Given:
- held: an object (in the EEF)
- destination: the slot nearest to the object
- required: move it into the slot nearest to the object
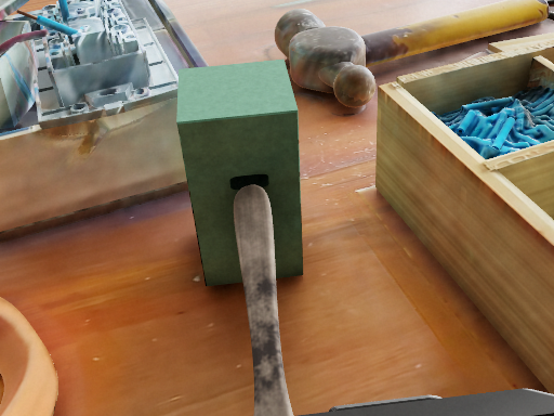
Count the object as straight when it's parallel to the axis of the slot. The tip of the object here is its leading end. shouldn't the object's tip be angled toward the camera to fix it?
no

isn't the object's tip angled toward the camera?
yes

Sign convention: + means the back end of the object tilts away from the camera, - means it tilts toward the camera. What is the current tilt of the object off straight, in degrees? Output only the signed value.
+8

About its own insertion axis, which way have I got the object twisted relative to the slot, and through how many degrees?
Counterclockwise, through 10 degrees.
